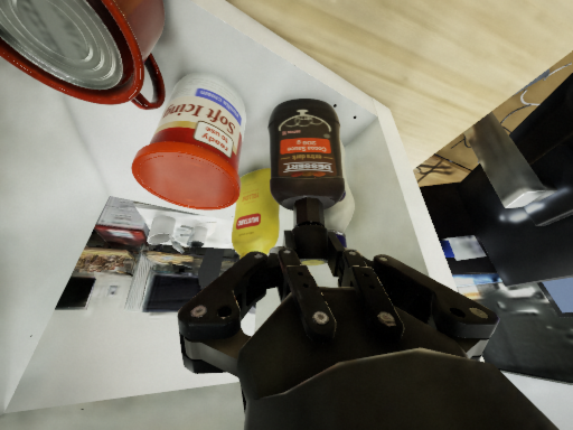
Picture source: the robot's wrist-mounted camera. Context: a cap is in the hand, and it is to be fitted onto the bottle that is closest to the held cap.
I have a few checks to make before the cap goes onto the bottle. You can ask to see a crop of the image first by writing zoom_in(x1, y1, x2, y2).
zoom_in(250, 170, 370, 290)
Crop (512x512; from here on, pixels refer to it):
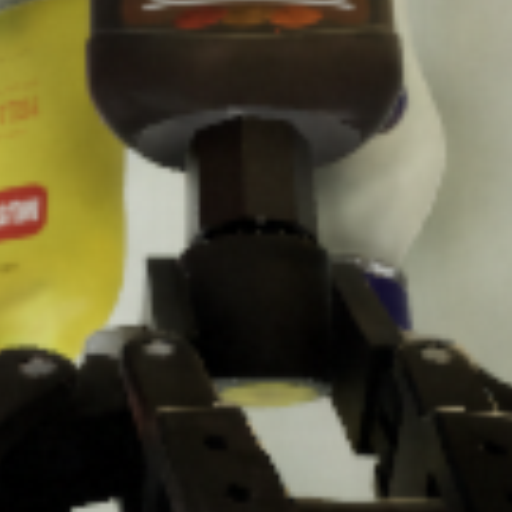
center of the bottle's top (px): [252, 245]
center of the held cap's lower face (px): [251, 263]
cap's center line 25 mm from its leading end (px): [257, 387]
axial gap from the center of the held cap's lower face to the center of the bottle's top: 2 mm
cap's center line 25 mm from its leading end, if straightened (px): [257, 387]
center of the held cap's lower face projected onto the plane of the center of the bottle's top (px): [250, 252]
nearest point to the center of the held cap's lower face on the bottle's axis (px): [252, 256]
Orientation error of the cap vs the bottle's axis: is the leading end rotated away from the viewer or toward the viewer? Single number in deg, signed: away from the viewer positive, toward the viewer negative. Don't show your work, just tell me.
-1
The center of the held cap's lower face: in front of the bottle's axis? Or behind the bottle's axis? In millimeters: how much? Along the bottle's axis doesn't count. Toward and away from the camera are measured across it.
Can't tell exactly from this view: probably between 5 mm in front and 6 mm behind. A closer look or another angle would help.
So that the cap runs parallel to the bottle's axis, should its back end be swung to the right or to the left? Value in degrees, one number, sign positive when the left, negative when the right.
0
